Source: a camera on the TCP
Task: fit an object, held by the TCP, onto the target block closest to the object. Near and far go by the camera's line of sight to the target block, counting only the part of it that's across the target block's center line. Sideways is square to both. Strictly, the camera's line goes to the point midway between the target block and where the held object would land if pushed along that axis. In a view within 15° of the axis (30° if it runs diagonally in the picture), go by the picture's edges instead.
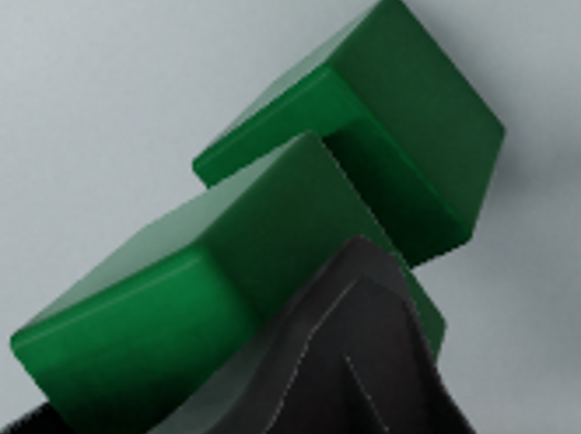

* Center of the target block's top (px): [319, 206]
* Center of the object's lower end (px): [289, 276]
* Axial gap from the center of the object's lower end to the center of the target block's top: 17.5 mm
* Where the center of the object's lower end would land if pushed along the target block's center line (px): [321, 229]
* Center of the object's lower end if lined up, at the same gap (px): [286, 253]
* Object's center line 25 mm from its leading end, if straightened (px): [232, 358]
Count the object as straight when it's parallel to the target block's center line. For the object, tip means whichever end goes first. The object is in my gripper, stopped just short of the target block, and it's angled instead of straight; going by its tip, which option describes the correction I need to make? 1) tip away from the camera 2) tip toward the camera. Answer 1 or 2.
2
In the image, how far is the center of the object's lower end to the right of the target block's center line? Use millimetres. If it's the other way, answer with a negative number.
+3.2
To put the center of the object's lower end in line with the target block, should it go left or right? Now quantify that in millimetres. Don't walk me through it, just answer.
Left, 3.2 mm
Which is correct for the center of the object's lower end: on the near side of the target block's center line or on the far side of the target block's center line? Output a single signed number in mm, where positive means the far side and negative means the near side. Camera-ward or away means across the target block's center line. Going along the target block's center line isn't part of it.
+5.5
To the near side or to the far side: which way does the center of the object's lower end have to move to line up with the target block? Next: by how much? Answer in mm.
Near side, 5.5 mm
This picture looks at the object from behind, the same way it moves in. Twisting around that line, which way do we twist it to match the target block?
Counterclockwise.
